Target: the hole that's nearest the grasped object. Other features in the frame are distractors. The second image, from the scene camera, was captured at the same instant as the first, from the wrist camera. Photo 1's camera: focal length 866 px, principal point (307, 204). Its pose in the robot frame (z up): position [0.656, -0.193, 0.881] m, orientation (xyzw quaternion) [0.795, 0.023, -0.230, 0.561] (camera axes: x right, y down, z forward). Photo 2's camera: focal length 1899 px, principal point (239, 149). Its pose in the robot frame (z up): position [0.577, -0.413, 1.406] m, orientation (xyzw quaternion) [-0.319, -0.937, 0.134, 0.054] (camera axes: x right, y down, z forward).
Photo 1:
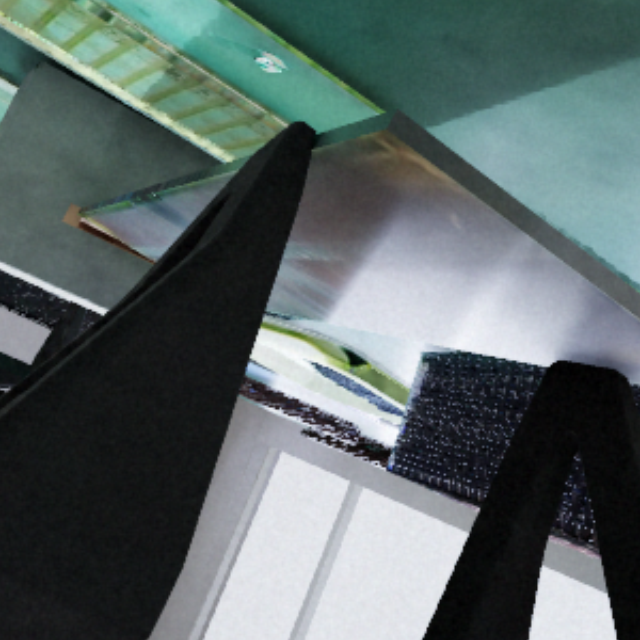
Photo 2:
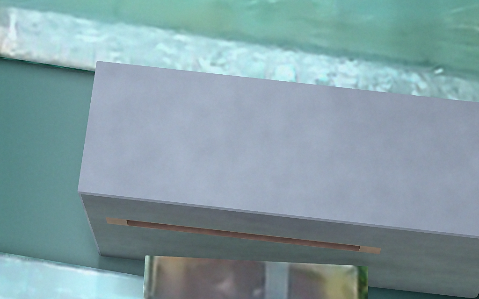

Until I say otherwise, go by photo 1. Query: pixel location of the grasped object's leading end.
(151, 256)
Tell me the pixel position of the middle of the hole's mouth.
(159, 256)
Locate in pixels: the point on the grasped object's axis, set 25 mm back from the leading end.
(165, 256)
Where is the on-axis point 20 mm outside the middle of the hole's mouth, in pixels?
(174, 256)
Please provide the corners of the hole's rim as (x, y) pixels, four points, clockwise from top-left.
(84, 211), (234, 284), (227, 298), (77, 226)
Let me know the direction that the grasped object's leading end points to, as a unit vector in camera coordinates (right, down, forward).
[-0.38, 0.05, 0.92]
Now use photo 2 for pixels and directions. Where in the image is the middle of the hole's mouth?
(243, 235)
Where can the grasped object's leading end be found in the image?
(257, 260)
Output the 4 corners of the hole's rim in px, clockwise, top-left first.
(126, 219), (360, 246), (358, 251), (127, 225)
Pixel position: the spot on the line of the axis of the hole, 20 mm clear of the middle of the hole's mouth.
(235, 297)
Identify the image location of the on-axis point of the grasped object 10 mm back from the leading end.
(256, 291)
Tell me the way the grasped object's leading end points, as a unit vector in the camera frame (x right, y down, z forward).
[0.04, -0.94, 0.34]
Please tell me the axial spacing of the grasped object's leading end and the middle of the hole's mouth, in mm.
7.9
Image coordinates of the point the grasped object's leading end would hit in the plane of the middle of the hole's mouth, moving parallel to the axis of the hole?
(260, 235)
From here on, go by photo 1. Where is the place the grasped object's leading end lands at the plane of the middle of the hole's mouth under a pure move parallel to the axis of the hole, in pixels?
(145, 256)
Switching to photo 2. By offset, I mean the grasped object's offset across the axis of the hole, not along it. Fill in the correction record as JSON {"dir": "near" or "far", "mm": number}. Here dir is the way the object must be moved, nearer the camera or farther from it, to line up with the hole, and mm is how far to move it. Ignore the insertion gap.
{"dir": "far", "mm": 2.4}
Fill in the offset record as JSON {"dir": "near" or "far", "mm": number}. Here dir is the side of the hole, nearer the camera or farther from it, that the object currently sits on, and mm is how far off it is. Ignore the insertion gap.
{"dir": "near", "mm": 2.4}
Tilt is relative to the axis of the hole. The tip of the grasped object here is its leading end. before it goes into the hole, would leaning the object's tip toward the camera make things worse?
no
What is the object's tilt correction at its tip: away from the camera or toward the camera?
The tip needs 3° toward the camera.
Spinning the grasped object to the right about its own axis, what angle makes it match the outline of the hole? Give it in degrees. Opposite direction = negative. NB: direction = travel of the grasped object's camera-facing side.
-7
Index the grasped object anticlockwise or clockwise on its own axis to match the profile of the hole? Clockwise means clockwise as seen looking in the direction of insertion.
Anticlockwise
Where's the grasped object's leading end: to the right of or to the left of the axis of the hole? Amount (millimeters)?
5.3 mm right
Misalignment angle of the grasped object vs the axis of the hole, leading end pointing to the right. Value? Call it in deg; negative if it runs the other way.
-4
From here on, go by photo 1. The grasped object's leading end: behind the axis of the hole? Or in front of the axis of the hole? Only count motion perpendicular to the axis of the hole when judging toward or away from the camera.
In front
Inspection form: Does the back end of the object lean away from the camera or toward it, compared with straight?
The back end leans 5° toward the camera.
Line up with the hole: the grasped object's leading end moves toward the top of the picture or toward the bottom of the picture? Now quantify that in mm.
0.3 mm down
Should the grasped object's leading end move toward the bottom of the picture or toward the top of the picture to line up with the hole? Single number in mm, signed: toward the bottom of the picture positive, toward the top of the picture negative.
+0.3
